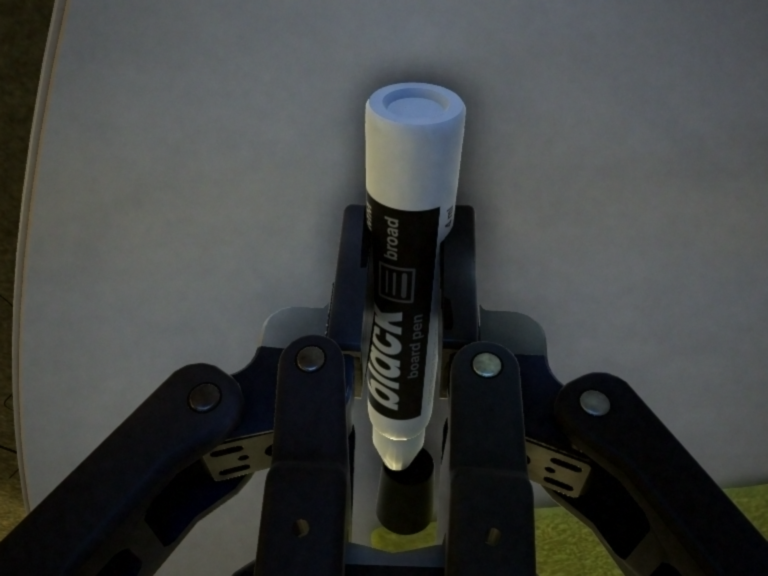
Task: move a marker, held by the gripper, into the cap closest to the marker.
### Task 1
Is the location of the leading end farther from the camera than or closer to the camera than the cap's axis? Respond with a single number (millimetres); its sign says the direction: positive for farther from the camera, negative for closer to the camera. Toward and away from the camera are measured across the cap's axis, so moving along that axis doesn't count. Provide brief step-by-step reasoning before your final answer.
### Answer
Leading end at (397, 458), cap at (408, 464)
Gap along the axis ≈ 2.8 mm
Pushed straight in, it lands at (396, 464)
Its miss has a component of 1.4 px closer to the camera
Scale that way ≈ 2.82 px/mm
Offset = 1.4 / 2.82 = 0.5 mm
Answer: -0.5
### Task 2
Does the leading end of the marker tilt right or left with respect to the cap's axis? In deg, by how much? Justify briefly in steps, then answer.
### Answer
Leading end at (397, 458)
50 mm back along its center line: (403, 335)
If it were straight, that would be at (406, 329)
The difference has a component of 1.9 px left
At about 4.14 px/mm, that's 1.9 / 4.14 = 0.5 mm
Its back end leans asin(0.5 / 50) = 1° that way, so its leading end points right
Answer: Right, 1 degree
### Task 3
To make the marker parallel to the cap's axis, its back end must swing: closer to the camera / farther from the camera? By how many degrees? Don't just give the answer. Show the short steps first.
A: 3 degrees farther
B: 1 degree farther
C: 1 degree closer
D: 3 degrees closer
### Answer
Leading end at (397, 458)
50 mm back along its center line: (403, 335)
If it were straight, that would be at (406, 329)
The difference has a component of 6.0 px closer to the camera
At about 2.78 px/mm, that's 6.0 / 2.78 = 2.2 mm
Its back end leans asin(2.2 / 50) = 3° that way, so its leading end points farther from the camera
Answer: A
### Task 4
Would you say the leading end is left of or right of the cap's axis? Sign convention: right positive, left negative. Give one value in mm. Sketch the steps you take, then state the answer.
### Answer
Leading end at (397, 458), cap at (408, 464)
Gap along the axis ≈ 2.8 mm
Pushed straight in, it lands at (396, 464)
Its miss has a component of 11.6 px left
Scale that way ≈ 3.43 px/mm
Offset = 11.6 / 3.43 = 3.4 mm
Answer: -3.4
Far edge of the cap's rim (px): (409, 444)
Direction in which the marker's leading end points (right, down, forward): [-0.02, 0.76, 0.65]
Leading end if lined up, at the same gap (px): (409, 458)
